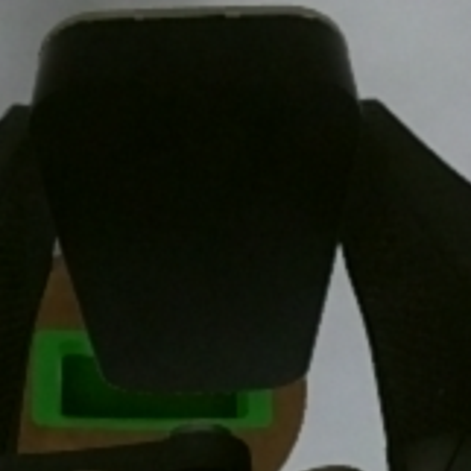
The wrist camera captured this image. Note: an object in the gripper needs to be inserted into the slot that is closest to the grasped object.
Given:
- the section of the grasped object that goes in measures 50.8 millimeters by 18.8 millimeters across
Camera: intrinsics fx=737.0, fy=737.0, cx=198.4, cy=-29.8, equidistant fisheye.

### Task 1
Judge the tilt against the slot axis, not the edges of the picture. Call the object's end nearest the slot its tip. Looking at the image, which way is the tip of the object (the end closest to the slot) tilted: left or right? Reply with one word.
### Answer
right
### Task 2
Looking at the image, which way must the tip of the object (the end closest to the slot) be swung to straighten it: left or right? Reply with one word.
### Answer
left
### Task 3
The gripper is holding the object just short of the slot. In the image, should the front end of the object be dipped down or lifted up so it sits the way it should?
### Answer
up
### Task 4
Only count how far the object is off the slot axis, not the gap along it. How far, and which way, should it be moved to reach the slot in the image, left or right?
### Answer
11.6 mm left
